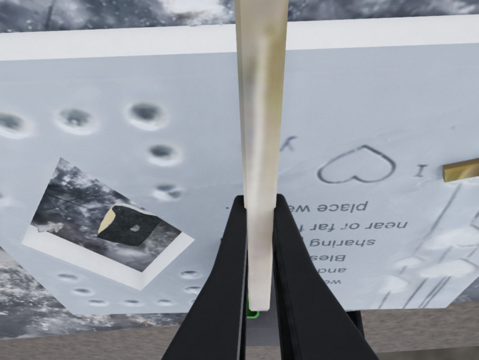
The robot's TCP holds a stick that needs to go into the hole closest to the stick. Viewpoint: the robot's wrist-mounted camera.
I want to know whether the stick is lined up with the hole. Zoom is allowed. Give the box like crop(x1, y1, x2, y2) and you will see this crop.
crop(190, 260, 290, 360)
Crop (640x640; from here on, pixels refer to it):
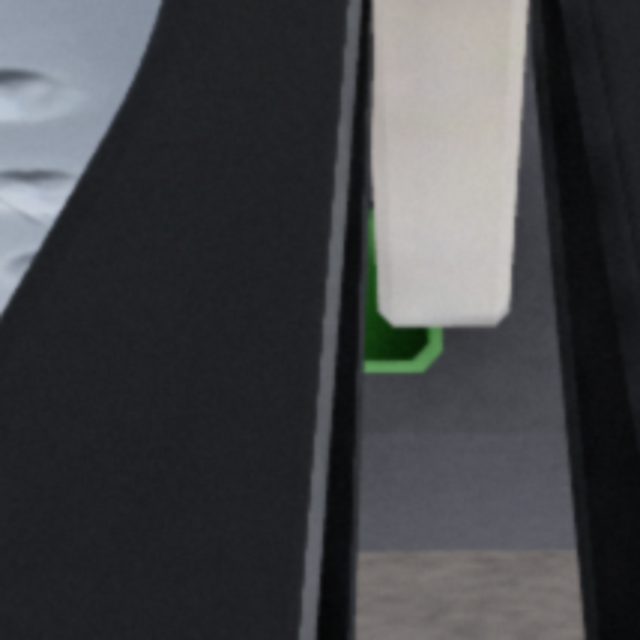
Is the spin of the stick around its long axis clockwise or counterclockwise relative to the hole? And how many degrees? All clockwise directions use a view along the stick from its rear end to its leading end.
clockwise, 1 degree
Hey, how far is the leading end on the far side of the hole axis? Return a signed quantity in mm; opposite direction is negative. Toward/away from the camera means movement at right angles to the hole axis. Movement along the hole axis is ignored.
-2.9
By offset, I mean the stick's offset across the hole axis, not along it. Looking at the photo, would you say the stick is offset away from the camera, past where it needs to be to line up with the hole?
No
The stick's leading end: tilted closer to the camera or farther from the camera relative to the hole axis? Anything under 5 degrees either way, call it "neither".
neither
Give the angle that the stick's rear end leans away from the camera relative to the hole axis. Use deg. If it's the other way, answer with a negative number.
+1
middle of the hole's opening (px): (348, 289)
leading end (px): (443, 270)
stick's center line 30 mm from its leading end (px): (444, 100)
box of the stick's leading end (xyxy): [378, 215, 509, 326]
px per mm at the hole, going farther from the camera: 13.1
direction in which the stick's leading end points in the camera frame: [0.03, 0.58, 0.81]
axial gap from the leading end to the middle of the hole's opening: 12.3 mm
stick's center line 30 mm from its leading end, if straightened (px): (446, 104)
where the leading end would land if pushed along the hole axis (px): (441, 327)
